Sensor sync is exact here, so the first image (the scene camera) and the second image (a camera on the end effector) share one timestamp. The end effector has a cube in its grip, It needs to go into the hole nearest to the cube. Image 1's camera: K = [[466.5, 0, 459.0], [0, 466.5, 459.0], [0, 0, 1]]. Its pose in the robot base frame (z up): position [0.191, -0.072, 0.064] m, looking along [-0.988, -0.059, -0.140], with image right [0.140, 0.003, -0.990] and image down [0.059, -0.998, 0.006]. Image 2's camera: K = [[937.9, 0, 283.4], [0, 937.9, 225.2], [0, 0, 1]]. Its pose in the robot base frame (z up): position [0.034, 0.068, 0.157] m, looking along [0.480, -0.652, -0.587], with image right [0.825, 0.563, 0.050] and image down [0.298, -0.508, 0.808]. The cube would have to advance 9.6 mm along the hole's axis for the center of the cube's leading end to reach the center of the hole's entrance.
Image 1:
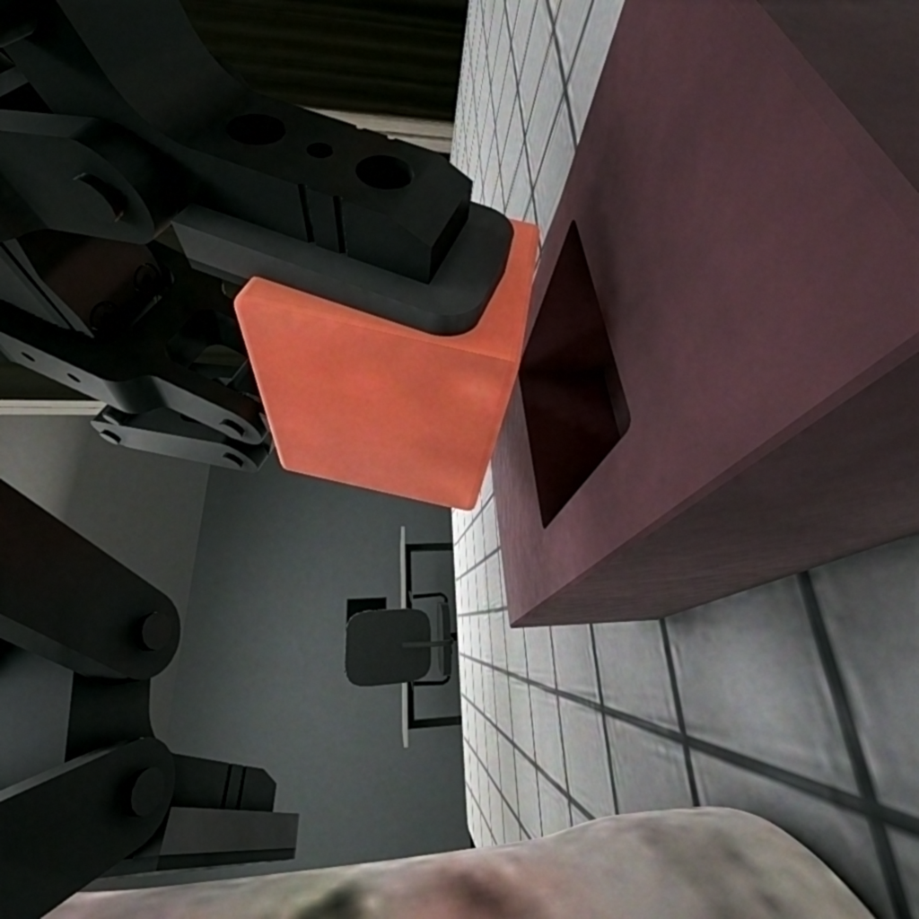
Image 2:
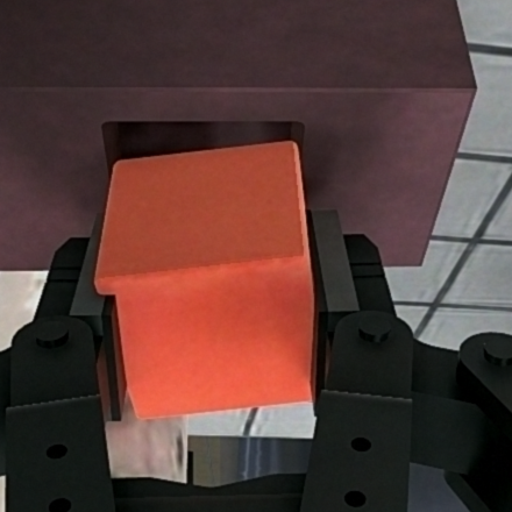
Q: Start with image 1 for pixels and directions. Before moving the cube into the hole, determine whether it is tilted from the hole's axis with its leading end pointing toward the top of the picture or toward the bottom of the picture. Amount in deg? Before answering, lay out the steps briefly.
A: Leading end at (506, 375)
30 mm back along its center line: (333, 335)
If it were straight, that would be at (323, 371)
The difference has a component of 37.8 px toward the top of the picture
At about 6.21 px/mm, that's 37.8 / 6.21 = 6.1 mm
Its tail end leans asin(6.1 / 30) = 12° that way, so its leading end points toward the bottom of the picture
Answer: 12° down
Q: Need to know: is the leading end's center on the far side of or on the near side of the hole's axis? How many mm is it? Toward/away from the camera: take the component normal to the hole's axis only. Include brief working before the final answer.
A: Image 1: leading end at (506, 375), hole at (556, 388)
Image 2: leading end at (218, 220), hole at (205, 185)
Let g be the gap along the axis, d the offset away from image 1's camera, and s the offset downward in image 1
s ≈ -2.1 mm
In image 1 it looks 8.4 mm out along the axis: 0.94 g + 0.34 d = 8.4
In image 2 it looks 2.7 mm across the axis (right is positive): -0.8 d - 0.6 s = 2.7
Solving: g = 9.6 mm, d = -1.8 mm
Answer: 1.8 mm to the near side
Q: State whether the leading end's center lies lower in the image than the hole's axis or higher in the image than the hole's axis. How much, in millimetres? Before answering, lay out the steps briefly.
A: Leading end at (506, 375), hole at (556, 388)
Gap along the axis ≈ 9.6 mm
Pushed straight in, it lands at (561, 376)
Its miss has a component of 12.3 px toward the top of the picture
Scale that way ≈ 5.82 px/mm
Offset = 12.3 / 5.82 = 2.1 mm
Answer: 2.1 mm higher
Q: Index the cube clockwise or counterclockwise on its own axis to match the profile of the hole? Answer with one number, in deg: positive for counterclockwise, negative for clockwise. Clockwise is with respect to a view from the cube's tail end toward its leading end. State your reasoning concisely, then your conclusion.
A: Across its leading end, its midline runs from (487, 440) to (533, 282)
Matched to the hole, that would run from (489, 429) to (531, 294)
So it's rolled about 9° counterclockwise
Answer: -9
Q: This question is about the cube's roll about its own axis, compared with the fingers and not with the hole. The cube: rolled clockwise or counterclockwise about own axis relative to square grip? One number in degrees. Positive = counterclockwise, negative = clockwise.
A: 7
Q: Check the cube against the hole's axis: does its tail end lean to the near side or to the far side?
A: far side
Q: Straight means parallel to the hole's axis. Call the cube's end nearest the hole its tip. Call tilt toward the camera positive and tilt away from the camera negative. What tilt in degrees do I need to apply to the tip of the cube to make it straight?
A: -10°
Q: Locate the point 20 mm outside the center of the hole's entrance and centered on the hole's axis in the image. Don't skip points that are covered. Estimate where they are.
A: (444, 386)
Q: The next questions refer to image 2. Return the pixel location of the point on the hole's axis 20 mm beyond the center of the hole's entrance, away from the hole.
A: (205, 265)
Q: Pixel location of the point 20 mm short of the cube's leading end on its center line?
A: (217, 287)
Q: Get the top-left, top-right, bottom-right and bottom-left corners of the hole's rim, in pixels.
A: (100, 121), (305, 121), (292, 239), (118, 240)
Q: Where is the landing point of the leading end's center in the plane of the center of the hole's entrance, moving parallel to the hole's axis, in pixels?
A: (217, 183)
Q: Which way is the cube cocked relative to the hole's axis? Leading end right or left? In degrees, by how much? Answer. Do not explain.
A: 1° right
